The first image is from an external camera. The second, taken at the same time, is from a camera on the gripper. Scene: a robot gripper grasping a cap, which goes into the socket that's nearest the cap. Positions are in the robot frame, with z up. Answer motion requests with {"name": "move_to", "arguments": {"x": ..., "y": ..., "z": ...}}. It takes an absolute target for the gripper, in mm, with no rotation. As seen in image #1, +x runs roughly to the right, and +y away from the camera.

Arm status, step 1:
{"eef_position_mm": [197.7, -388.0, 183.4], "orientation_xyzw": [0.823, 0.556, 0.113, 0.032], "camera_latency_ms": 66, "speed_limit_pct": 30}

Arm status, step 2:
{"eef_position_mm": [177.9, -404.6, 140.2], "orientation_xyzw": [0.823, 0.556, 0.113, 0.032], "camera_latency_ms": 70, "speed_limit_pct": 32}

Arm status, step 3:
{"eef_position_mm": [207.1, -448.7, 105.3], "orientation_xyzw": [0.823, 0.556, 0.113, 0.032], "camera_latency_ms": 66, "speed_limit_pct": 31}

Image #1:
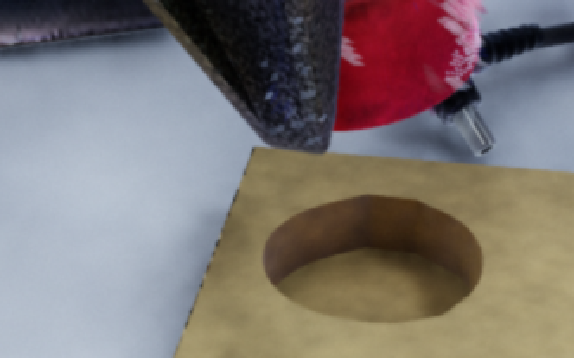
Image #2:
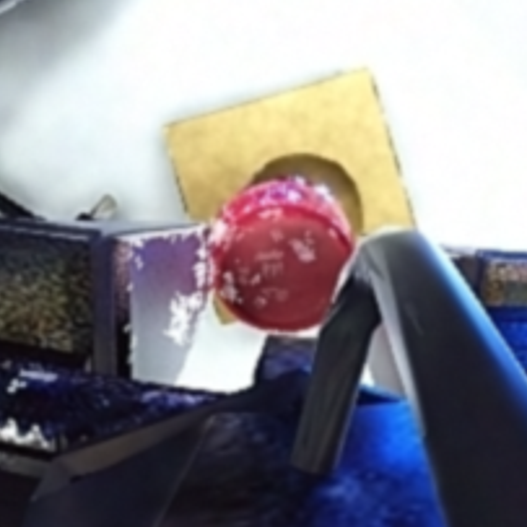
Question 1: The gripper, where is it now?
[207.1, -448.7, 105.3]
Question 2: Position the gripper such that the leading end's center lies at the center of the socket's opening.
{"name": "move_to", "arguments": {"x": 207.2, "y": -449.2, "z": 73.7}}
